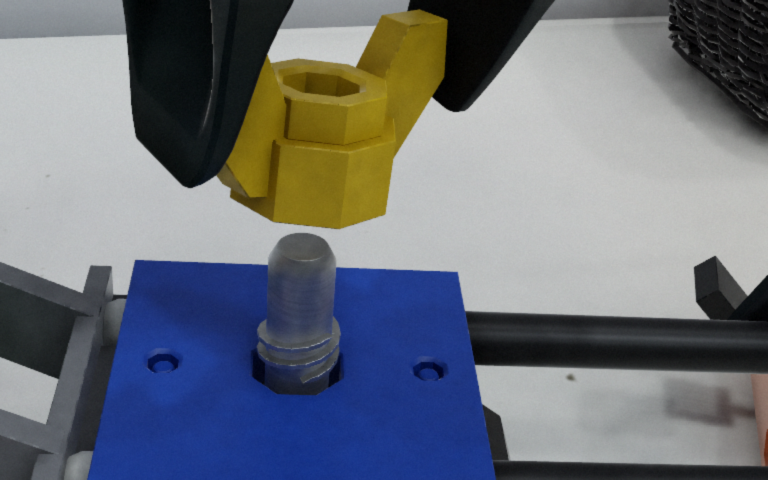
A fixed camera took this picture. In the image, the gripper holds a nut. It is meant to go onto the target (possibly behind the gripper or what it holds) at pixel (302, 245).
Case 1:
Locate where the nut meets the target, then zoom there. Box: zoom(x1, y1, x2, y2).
zoom(150, 0, 550, 400)
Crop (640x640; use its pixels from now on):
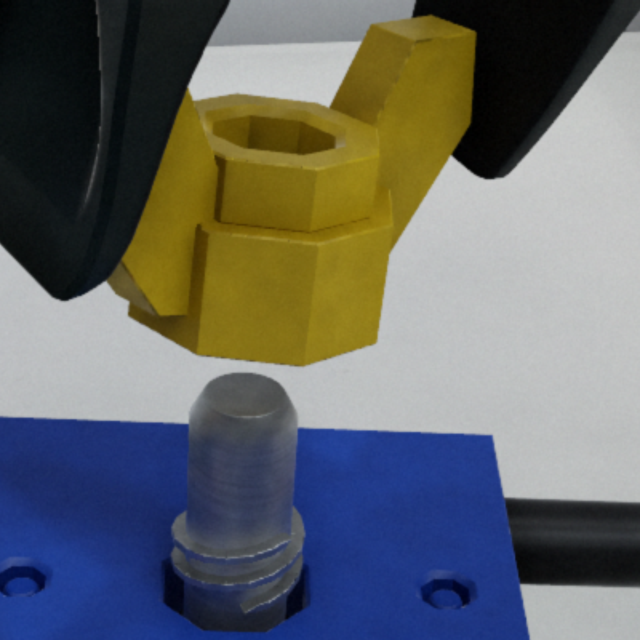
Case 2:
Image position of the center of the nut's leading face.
(254, 312)
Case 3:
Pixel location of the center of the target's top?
(244, 393)
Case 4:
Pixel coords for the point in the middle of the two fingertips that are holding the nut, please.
(255, 194)
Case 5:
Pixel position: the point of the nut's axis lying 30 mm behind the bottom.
(277, 107)
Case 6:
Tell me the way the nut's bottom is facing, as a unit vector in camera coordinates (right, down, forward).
[-0.13, 0.90, 0.43]
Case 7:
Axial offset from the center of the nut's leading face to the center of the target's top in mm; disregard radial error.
15.8 mm
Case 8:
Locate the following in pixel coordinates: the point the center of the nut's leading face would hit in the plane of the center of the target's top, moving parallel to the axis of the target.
(249, 406)
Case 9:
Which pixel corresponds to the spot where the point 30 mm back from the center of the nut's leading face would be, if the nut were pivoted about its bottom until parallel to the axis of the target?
(263, 116)
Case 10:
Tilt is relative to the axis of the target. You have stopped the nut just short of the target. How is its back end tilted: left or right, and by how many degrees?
Right, 3°
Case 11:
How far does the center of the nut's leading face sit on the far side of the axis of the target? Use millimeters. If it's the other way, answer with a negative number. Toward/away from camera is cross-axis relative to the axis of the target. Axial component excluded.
-3.5
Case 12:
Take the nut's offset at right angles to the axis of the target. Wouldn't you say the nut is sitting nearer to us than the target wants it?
Yes
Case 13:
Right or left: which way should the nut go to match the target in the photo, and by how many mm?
Left, 0.8 mm
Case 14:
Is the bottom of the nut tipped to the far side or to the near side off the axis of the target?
near side
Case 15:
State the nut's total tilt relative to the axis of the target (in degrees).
8°
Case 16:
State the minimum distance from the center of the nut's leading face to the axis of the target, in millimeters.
3.5 mm
